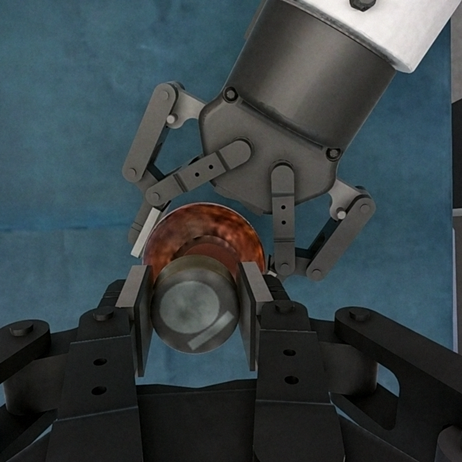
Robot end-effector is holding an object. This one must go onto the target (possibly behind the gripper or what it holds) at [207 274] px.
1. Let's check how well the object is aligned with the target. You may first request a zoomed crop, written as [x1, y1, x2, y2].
[130, 210, 270, 350]
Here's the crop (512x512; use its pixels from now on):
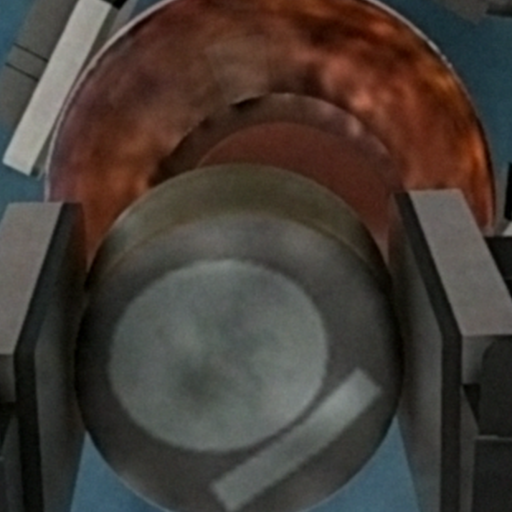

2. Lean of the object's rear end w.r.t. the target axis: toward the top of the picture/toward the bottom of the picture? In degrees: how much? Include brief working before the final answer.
Leading end at [239, 315]
10 mm back along its center line: [240, 346]
If it were straight, that would be at [240, 330]
The difference has a component of 15.3 px toward the bottom of the picture
At about 10.77 px/mm, that's 15.3 / 10.77 = 1.4 mm
Its rear end leans asin(1.4 / 10) = 8° that way, so its leading end points toward the top of the picture
Answer: Down, 8°

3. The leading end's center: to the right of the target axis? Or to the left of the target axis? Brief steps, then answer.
Leading end at [239, 315], target at [284, 235]
Gap along the axis ≈ 22.7 mm
Pushed straight on, it lands at [237, 286]
Its miss has a component of 47.8 px left
Scale that way ≈ 8.85 px/mm
Offset = 47.8 / 8.85 = 5.4 mm
Answer: Left

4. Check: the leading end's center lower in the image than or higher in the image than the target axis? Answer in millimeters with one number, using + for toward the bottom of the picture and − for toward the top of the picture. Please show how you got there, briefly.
Leading end at [239, 315], target at [284, 235]
Gap along the axis ≈ 22.7 mm
Pushed straight on, it lands at [237, 286]
Its miss has a component of 49.7 px toward the bottom of the picture
Scale that way ≈ 8.81 px/mm
Offset = 49.7 / 8.81 = 5.6 mm
Answer: 5.6

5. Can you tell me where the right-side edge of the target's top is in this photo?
[395, 234]

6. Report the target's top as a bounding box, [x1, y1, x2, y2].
[173, 125, 394, 345]

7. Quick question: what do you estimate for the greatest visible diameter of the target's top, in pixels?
223 px

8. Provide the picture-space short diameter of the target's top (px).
217 px

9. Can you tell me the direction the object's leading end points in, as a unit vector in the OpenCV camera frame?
[-0.09, -0.14, 0.99]

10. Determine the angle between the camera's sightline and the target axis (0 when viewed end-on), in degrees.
6°

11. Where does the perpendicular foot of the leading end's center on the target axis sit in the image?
[293, 257]
